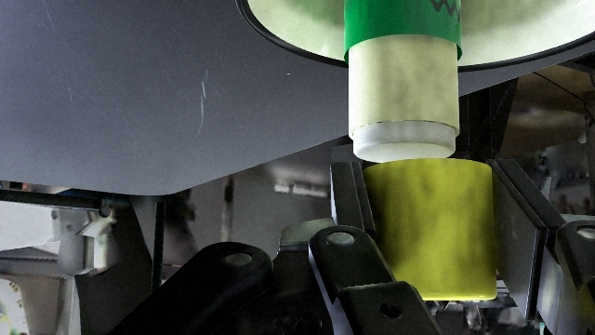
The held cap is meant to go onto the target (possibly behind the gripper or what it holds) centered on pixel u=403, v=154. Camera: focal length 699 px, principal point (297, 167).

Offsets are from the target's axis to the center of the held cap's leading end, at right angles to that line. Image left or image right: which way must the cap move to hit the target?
Image left

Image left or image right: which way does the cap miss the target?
Image right

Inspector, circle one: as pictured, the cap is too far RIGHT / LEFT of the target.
Right

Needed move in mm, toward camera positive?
-4 mm
